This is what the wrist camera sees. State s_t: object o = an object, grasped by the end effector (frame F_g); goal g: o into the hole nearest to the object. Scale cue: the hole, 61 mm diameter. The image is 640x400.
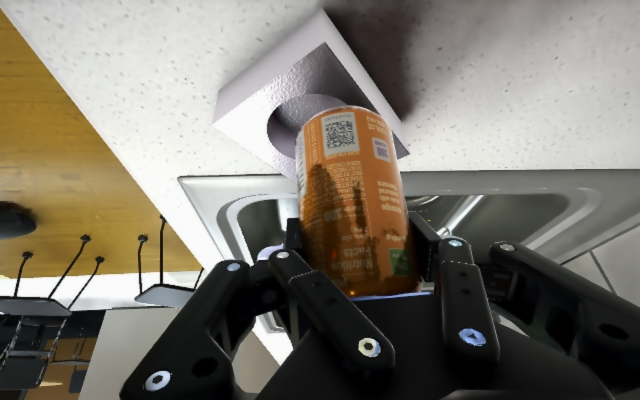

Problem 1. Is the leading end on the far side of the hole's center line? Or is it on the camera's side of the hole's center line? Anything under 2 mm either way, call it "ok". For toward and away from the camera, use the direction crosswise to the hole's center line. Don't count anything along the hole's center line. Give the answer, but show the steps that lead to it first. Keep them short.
Leading end at [341, 130], hole at [313, 132]
Gap along the axis ≈ 13.2 mm
Pushed straight in, it lands at [339, 115]
Its miss has a component of 14.0 px towards the camera
Scale that way ≈ 1.15 px/mm
Offset = 14.0 / 1.15 = 12.2 mm
=> camera's side
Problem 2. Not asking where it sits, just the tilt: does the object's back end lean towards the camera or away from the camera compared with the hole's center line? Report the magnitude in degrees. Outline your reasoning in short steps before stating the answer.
If it were straight, the object would be seen about 45° from end-on
It's seen about 54° from end-on
Its back end leans 54 - 45 = 9° away from the camera, so its leading end points towards the camera
=> away, 9°
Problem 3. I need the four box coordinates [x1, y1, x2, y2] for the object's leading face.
[302, 104, 380, 151]
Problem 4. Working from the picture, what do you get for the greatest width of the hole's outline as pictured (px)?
92 px
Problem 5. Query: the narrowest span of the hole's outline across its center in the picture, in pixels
67 px
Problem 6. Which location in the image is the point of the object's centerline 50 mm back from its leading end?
[351, 206]
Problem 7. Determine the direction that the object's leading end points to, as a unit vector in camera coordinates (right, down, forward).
[-0.07, -0.91, 0.40]
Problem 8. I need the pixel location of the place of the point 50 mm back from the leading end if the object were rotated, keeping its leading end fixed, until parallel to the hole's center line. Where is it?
[349, 199]
